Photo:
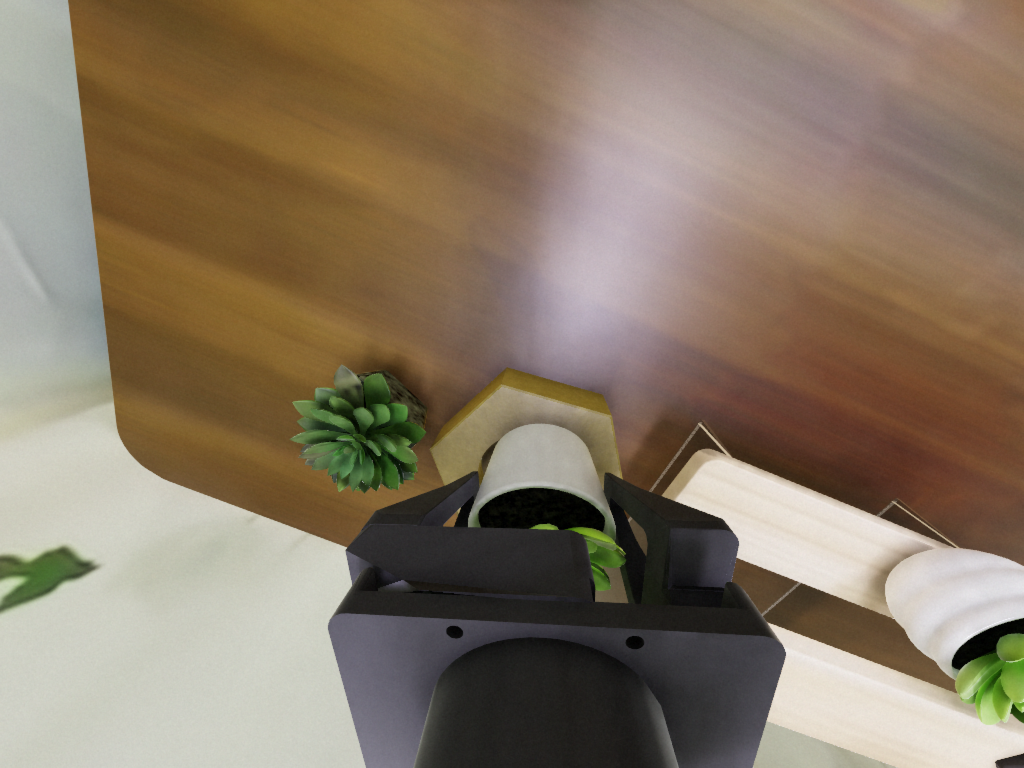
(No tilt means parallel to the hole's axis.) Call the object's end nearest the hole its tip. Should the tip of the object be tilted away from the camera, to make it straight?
Yes
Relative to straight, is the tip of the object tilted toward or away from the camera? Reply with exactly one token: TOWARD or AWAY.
TOWARD
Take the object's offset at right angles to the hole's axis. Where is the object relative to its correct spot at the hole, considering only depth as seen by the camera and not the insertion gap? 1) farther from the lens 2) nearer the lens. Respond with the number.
2
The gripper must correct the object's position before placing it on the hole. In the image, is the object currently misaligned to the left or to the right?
To the right
